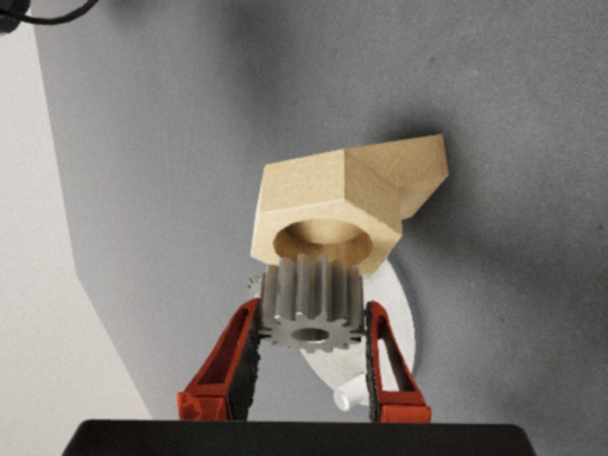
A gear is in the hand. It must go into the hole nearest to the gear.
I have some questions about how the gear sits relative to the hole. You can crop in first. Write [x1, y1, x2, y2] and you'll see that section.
[190, 190, 420, 420]
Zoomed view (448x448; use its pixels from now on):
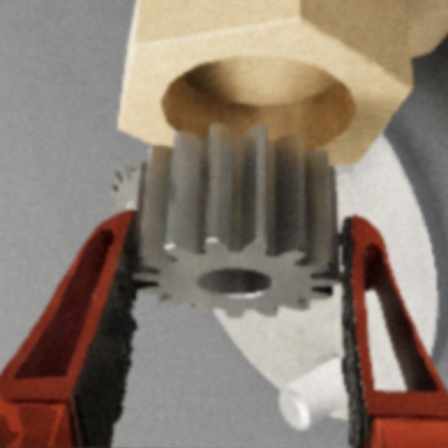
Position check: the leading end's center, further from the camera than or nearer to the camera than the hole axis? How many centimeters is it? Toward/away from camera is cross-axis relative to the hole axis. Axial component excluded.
0.4 cm further
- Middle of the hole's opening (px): [257, 111]
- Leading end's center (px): [238, 172]
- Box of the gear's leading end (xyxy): [142, 122, 335, 214]
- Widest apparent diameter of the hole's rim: 195 px
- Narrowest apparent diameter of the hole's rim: 102 px
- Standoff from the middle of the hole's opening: 1.3 cm
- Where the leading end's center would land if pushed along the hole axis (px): [239, 120]
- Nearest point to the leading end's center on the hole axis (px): [256, 163]
